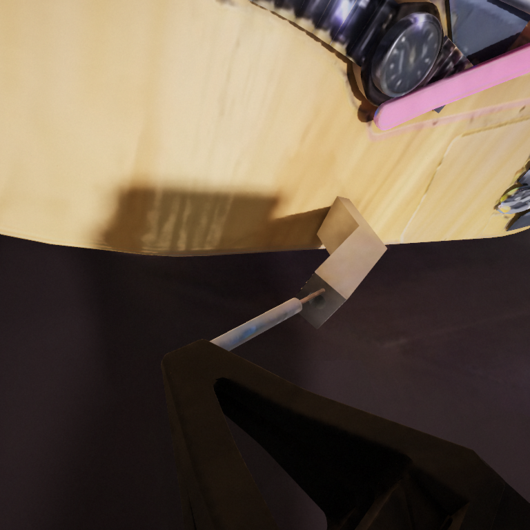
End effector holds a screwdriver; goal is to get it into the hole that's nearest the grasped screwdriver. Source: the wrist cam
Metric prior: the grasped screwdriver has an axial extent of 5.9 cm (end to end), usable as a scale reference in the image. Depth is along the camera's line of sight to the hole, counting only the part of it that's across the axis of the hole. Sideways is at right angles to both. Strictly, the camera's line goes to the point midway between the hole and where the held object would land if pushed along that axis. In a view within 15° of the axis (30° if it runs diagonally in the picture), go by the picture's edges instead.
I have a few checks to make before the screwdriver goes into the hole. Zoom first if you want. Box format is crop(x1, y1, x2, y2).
crop(230, 230, 360, 360)
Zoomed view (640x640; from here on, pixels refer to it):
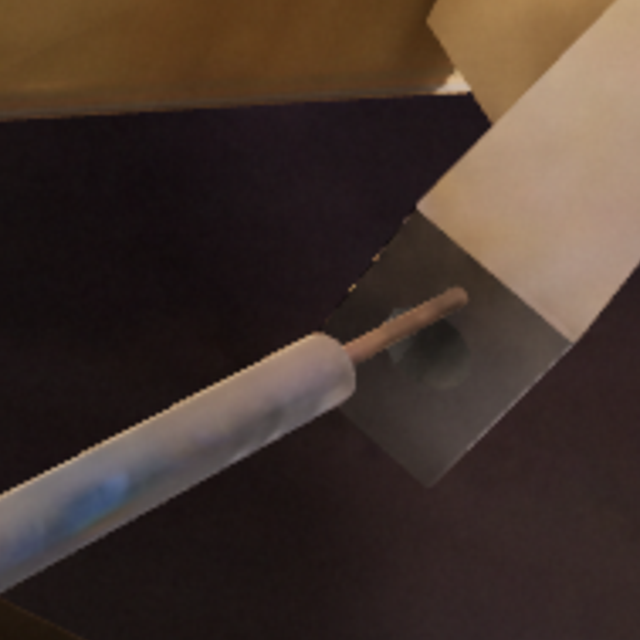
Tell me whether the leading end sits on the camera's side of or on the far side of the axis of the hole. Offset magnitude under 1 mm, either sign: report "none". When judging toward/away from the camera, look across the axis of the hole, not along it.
Camera's side
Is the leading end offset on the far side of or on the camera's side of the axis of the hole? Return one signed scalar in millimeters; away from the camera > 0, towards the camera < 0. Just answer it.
-9
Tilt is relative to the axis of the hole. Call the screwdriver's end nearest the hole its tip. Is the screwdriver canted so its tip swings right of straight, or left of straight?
Right
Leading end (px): (460, 296)
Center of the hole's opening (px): (426, 348)
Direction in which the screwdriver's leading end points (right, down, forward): [0.75, -0.32, 0.58]
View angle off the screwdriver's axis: 48°
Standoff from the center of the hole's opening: 1 mm
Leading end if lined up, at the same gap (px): (417, 357)
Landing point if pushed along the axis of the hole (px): (468, 286)
